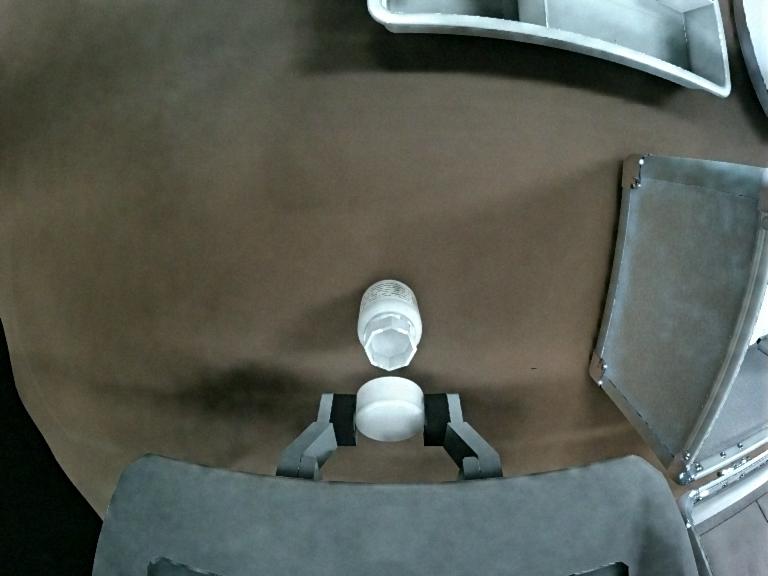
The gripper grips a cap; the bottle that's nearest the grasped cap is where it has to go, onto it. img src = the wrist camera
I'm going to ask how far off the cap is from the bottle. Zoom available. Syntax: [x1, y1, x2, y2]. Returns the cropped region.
[300, 310, 450, 460]
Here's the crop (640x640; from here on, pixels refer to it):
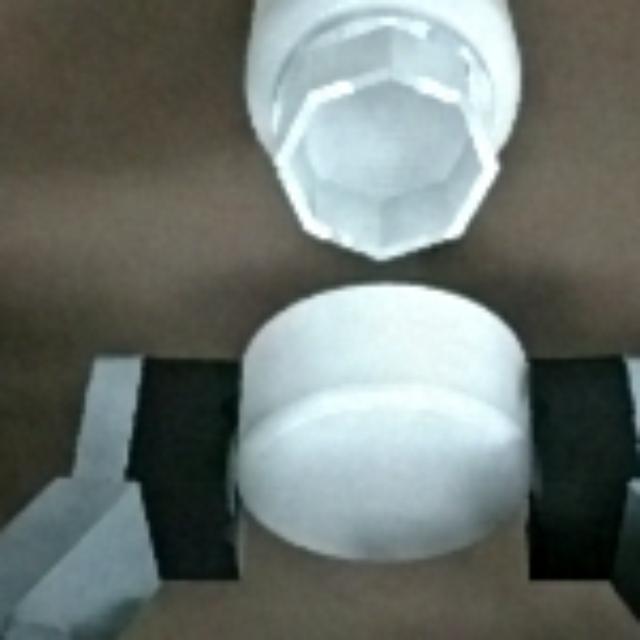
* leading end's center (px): [384, 377]
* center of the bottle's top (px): [386, 166]
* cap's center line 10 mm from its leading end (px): [385, 453]
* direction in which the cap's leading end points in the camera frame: [0.00, -0.54, 0.84]
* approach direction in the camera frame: [0.00, -0.34, 0.94]
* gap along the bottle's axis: 17 mm
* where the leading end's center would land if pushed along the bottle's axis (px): [381, 285]
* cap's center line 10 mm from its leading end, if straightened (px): [386, 438]

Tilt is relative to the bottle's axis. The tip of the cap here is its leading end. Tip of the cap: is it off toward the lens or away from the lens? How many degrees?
Toward the lens, 13°

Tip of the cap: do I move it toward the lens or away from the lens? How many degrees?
Away from the lens, 13°

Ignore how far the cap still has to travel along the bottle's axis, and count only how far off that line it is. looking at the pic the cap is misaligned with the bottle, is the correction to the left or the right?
to the right

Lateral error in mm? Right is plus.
-1 mm

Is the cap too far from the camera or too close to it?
Too far from the camera, by 16 mm.

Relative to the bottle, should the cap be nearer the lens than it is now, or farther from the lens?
Nearer
